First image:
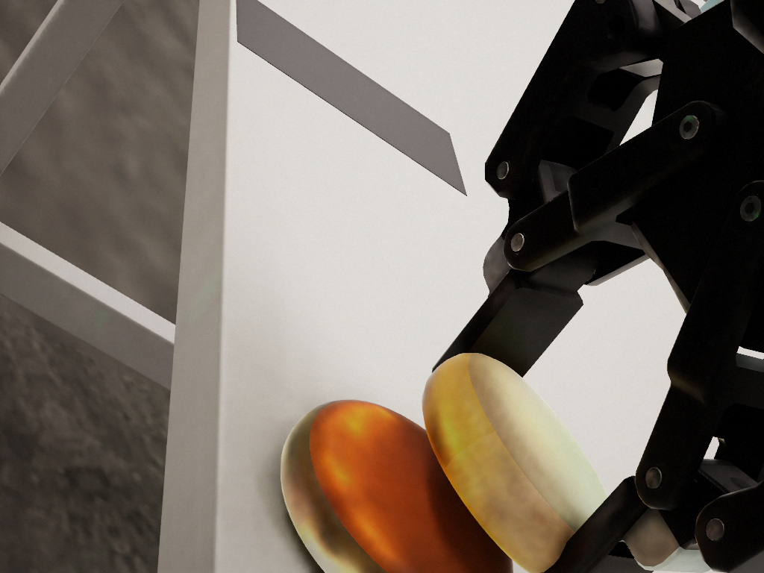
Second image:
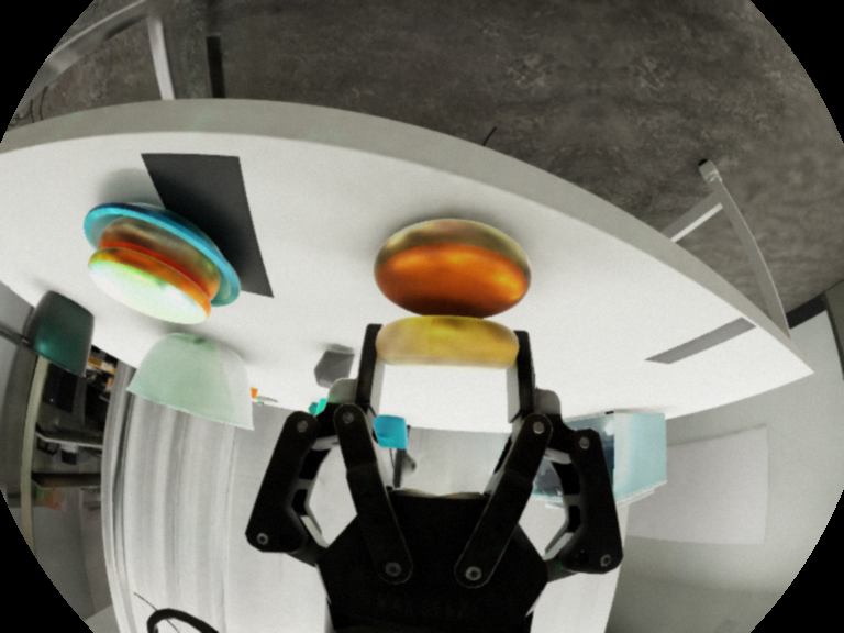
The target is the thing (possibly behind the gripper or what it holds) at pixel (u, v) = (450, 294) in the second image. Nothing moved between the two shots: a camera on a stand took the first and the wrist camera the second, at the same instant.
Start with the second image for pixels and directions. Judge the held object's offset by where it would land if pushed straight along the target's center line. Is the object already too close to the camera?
No
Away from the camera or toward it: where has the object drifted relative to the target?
Away from it
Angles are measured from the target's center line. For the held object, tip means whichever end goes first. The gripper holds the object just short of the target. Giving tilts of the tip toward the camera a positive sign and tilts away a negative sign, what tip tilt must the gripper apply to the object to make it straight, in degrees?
-12°
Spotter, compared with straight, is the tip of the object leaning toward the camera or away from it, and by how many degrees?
Toward the camera, 12°
